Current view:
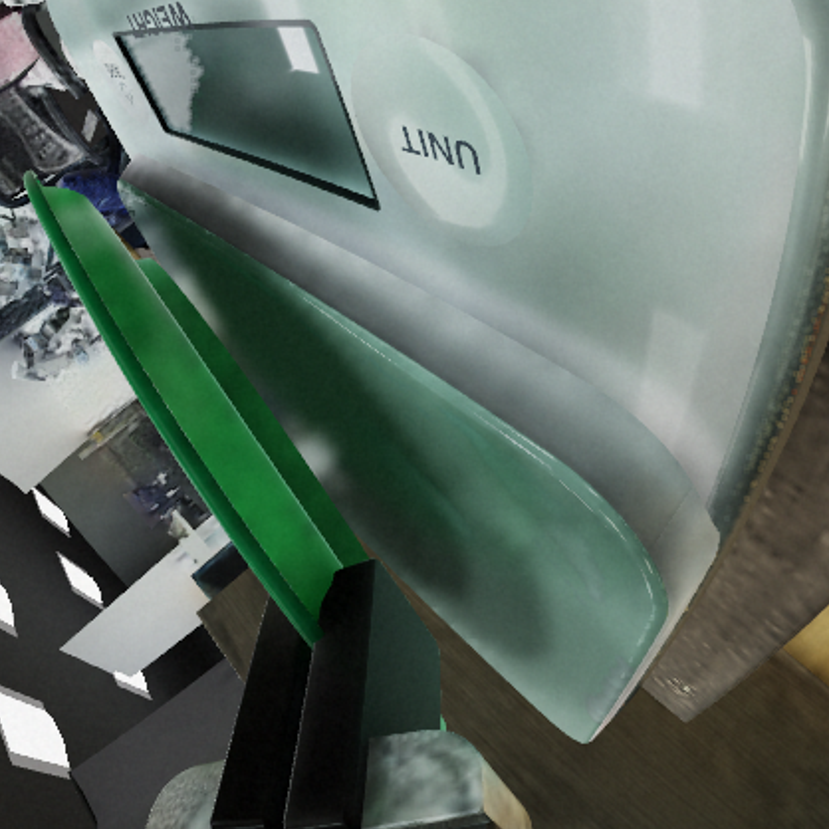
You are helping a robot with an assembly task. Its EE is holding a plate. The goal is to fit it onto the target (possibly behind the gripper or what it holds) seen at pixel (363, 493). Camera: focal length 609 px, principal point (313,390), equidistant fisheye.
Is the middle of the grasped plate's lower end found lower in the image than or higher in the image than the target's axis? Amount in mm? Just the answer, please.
Higher, 22.3 mm
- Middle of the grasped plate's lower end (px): (272,454)
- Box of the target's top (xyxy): [99, 170, 689, 751]
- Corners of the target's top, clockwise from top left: (99,170), (689,574), (581,751), (297,475)
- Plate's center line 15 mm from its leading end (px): (224,487)
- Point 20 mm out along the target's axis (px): (300,547)
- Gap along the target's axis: 9.8 mm
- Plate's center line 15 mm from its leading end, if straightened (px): (227,491)
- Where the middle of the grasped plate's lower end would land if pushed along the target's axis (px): (301,430)
